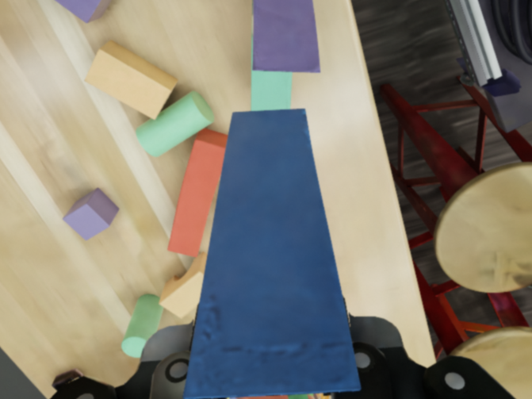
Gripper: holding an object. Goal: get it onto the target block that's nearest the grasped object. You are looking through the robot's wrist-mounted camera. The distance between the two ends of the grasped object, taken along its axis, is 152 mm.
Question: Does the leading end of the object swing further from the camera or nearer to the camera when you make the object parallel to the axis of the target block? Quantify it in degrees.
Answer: further, 1.0°
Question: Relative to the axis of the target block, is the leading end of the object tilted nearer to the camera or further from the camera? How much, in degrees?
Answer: nearer, 1.0°
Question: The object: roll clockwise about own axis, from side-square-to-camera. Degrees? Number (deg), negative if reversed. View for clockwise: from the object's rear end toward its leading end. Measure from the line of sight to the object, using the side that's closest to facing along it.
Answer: -2.1
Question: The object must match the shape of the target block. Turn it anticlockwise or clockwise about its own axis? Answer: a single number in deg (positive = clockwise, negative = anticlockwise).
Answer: +4.3
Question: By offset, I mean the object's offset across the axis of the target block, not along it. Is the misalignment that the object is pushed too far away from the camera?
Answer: Yes
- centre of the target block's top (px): (271, 71)
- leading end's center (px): (272, 175)
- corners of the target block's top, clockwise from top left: (251, 20), (295, 22), (290, 117), (250, 116)
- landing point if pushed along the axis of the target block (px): (271, 80)
